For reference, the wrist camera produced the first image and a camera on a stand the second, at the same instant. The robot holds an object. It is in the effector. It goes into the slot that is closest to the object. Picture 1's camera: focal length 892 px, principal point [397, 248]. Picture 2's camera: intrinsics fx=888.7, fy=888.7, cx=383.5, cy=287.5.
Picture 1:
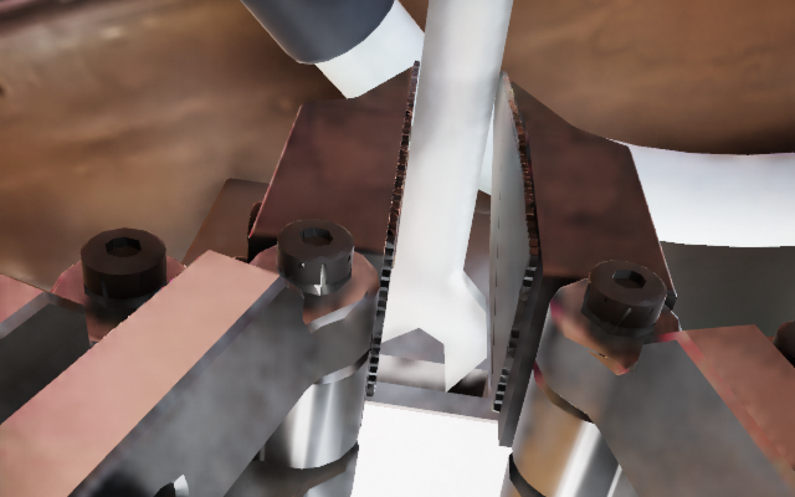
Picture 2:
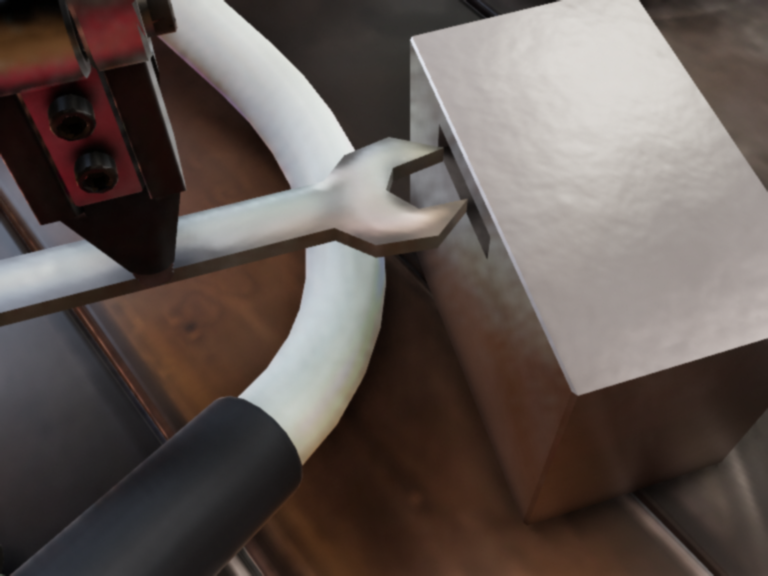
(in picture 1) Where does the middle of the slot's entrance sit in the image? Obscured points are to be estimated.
[410, 372]
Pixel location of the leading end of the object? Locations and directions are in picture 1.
[408, 380]
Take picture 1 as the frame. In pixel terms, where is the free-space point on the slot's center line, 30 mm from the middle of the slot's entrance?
[432, 235]
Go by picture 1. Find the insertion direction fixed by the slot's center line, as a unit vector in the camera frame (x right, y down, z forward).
[-0.11, 0.83, 0.54]
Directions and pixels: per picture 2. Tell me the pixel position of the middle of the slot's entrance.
[462, 190]
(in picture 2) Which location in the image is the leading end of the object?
[456, 180]
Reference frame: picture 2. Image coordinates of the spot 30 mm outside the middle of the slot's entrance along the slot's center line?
[313, 229]
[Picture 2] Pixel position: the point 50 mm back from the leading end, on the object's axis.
[196, 242]
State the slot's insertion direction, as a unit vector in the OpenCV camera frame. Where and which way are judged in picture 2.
[0.96, -0.27, 0.13]
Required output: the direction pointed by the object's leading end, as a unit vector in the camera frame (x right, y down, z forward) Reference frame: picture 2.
[0.96, -0.25, 0.15]
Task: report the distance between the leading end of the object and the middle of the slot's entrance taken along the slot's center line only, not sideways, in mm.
1.6 mm
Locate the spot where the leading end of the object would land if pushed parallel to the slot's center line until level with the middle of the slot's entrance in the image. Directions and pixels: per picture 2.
[464, 178]
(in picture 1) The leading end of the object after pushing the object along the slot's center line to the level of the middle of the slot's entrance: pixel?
[407, 386]
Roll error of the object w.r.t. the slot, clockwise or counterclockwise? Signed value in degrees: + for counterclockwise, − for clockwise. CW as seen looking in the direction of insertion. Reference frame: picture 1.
1
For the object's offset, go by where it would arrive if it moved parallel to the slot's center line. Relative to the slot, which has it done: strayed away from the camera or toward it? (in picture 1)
toward
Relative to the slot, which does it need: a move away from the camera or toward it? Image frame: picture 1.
away
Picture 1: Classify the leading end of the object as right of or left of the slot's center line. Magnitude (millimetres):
Left, 0.1 mm
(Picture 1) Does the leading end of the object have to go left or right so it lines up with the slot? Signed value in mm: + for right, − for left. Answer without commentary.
0.1
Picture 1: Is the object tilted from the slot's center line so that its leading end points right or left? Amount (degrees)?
Left, 1 degree
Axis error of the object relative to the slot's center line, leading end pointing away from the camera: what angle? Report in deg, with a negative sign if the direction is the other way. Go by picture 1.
1
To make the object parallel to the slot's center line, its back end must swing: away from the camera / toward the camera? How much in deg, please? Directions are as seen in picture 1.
Away, 1 degree
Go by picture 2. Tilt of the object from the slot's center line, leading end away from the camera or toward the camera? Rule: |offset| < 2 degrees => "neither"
neither
